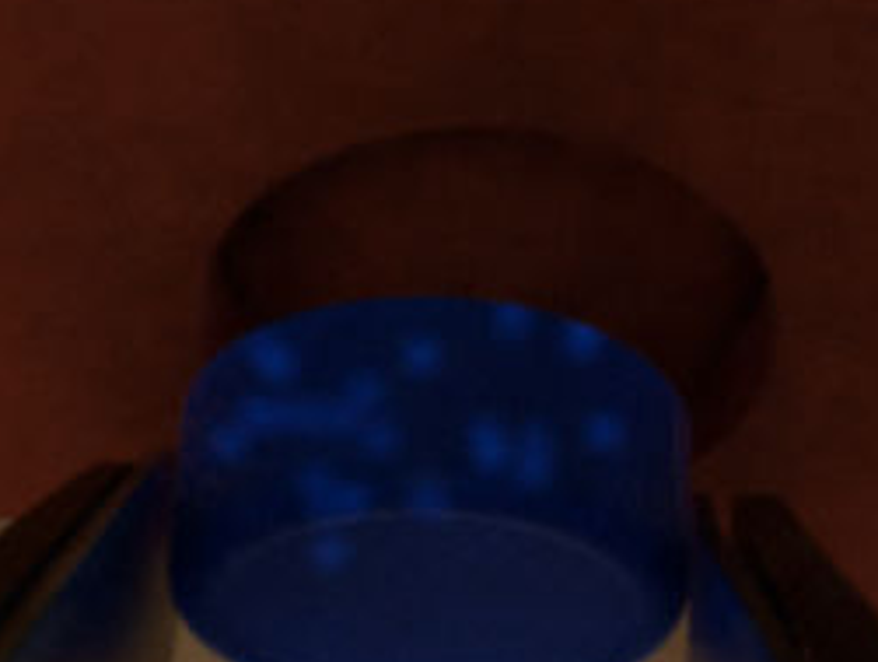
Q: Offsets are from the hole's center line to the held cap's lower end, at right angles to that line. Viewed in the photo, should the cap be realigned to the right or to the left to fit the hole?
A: Right
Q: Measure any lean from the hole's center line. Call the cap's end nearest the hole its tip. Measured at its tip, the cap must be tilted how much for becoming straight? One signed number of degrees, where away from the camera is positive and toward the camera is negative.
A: +9°
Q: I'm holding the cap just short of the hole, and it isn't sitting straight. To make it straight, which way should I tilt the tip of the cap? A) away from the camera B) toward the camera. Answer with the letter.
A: A
